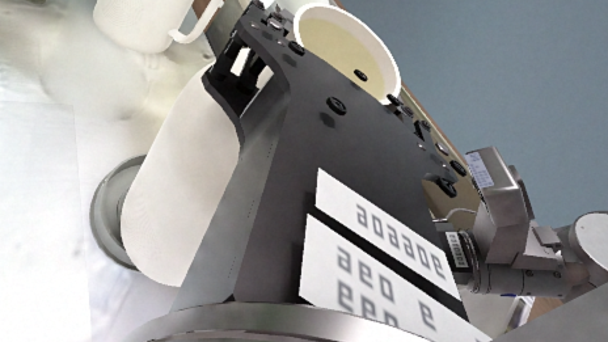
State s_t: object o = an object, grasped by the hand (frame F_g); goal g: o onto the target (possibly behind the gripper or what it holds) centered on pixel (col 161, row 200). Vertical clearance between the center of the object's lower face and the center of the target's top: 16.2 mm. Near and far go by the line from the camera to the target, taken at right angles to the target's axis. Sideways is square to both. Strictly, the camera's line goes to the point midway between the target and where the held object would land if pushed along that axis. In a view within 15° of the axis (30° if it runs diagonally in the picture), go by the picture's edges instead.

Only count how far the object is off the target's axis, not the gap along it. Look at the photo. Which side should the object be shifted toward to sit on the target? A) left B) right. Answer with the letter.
A
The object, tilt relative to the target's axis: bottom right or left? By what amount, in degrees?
Right, 0.9°
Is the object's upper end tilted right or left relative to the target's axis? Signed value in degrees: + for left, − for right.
0.9
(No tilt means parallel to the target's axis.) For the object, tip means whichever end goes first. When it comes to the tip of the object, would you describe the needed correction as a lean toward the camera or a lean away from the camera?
Toward
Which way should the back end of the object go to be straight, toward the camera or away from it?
Away from the camera, by 12.8°.
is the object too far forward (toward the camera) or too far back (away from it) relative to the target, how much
too far forward, 3 mm
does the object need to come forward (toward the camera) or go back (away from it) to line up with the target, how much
back, 3 mm
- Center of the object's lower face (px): (187, 215)
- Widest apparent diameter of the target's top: 115 px
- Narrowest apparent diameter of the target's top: 107 px
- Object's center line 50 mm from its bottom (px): (202, 200)
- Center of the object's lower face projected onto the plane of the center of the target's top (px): (181, 221)
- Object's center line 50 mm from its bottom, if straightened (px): (209, 193)
